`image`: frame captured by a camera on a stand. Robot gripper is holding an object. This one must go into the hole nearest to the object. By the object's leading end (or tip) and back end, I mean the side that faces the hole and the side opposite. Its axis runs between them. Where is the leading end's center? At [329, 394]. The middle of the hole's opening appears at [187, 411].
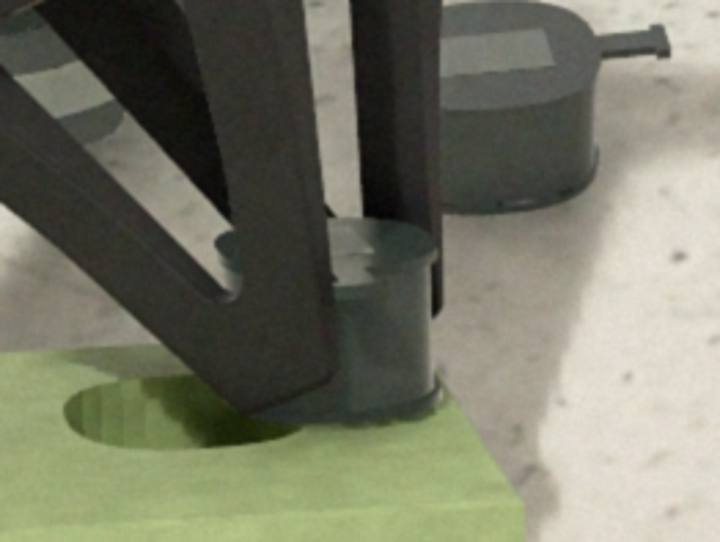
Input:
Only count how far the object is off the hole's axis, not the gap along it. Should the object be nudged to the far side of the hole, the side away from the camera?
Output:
No
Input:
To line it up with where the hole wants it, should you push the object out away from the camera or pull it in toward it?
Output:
Pull in
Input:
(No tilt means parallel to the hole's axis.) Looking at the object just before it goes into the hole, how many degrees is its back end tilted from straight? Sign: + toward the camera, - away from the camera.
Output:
-2°
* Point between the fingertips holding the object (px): [346, 364]
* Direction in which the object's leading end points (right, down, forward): [0.05, 0.97, 0.22]
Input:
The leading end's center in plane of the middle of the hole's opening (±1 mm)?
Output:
Yes
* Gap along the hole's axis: 0.4 mm
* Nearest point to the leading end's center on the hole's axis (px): [187, 407]
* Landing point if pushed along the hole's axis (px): [329, 397]
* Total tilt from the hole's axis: 2°
